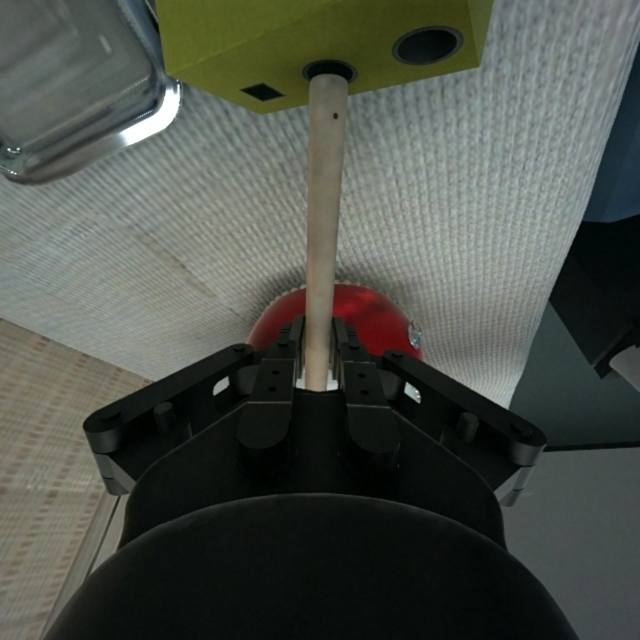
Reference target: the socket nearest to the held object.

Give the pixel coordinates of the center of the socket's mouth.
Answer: (330, 74)
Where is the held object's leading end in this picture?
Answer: (329, 78)
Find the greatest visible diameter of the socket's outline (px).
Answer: 46
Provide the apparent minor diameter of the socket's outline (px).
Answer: 22
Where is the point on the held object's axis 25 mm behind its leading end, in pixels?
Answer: (326, 153)
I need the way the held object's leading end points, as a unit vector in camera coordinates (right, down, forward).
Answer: [0.04, -0.88, -0.48]
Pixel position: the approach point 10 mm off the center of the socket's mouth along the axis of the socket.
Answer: (328, 104)
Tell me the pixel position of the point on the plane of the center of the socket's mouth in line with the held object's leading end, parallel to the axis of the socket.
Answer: (329, 69)
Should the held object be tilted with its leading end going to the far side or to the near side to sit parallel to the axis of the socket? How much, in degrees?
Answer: 6° to the far side
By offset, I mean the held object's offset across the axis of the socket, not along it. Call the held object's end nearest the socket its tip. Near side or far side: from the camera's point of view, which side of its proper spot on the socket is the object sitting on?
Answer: Near side
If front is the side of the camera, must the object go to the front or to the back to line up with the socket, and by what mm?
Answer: To the back, 4.2 mm.
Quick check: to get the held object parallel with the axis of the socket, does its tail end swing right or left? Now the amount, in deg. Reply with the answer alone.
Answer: 1° right
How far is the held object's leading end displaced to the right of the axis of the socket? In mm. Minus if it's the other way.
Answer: -0.2
